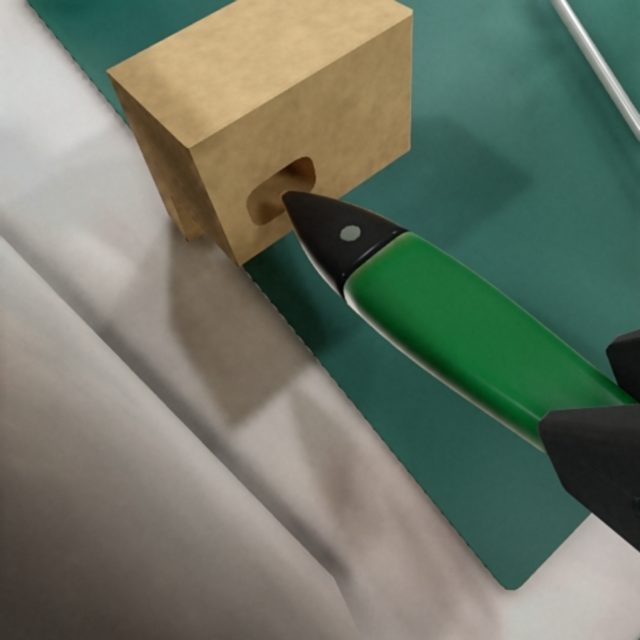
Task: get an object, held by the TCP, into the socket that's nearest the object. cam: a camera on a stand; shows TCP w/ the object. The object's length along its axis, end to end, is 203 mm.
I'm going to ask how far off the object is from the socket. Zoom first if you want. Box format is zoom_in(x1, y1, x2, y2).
zoom_in(160, 90, 460, 390)
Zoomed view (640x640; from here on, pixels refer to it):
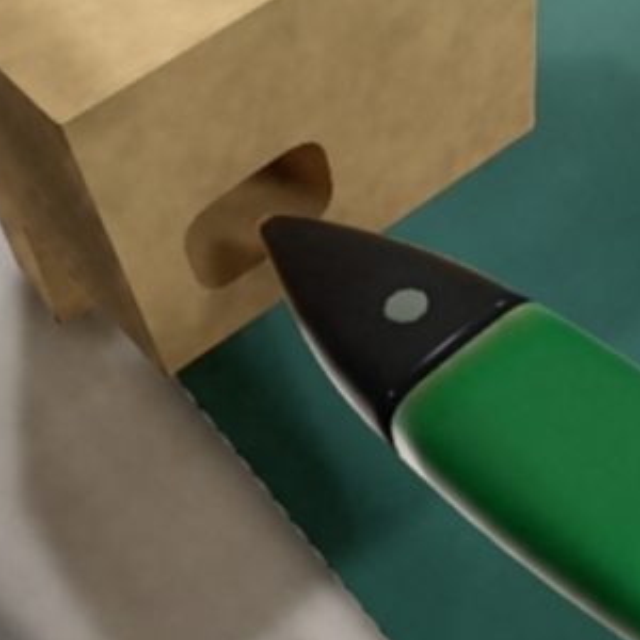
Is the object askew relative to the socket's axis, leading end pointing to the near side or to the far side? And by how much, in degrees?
6° to the far side
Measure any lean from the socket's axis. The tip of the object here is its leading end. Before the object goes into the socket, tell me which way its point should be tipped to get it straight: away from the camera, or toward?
Toward
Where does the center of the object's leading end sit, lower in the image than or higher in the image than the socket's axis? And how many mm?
0.5 mm lower
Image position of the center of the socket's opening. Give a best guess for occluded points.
(261, 217)
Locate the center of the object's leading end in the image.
(265, 226)
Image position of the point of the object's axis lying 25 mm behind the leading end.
(392, 322)
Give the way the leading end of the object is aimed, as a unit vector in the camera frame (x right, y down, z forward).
[-0.60, -0.56, 0.57]
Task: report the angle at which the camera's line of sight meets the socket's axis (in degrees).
49
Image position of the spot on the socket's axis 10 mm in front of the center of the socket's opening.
(309, 260)
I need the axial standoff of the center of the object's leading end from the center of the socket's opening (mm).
1.4
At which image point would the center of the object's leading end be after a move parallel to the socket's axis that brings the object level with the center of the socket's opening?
(258, 220)
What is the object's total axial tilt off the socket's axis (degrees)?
7
